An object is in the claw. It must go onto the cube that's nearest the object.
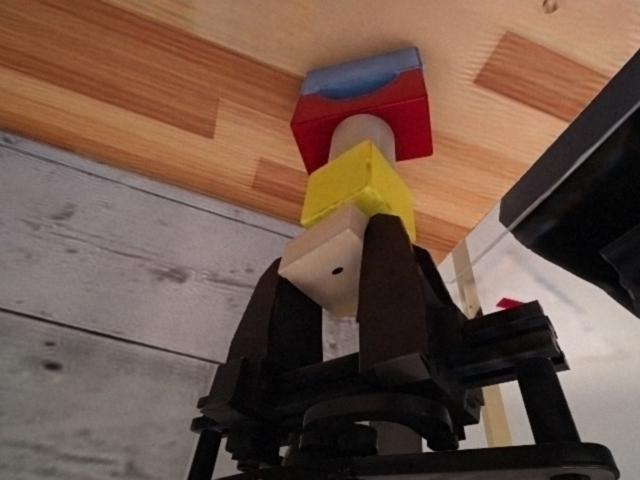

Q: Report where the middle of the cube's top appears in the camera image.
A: x=357, y=234
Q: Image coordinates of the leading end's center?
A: x=346, y=249
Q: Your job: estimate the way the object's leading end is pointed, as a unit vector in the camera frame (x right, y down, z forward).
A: [0.13, -0.67, 0.73]
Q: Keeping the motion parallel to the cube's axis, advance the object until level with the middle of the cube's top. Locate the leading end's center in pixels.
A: x=346, y=240
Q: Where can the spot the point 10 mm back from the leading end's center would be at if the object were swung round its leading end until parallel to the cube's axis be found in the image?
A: x=344, y=272
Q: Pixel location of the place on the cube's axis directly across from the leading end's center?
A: x=357, y=243
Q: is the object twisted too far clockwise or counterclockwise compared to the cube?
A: counterclockwise
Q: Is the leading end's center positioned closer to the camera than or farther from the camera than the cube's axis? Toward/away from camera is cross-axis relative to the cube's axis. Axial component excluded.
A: farther
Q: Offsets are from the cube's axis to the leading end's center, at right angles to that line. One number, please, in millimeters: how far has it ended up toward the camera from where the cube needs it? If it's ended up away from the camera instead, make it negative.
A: -3.1 mm
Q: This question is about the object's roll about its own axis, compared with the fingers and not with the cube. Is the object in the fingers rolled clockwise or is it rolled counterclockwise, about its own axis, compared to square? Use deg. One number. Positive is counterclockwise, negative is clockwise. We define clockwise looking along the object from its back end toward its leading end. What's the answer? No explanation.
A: 6
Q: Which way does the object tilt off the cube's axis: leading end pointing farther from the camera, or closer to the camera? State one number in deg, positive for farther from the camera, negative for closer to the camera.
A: 3
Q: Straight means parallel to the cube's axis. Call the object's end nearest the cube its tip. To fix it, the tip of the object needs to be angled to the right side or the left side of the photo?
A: It needs to be angled to the left side.
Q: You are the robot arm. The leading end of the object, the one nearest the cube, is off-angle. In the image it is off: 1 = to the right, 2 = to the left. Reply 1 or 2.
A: 1
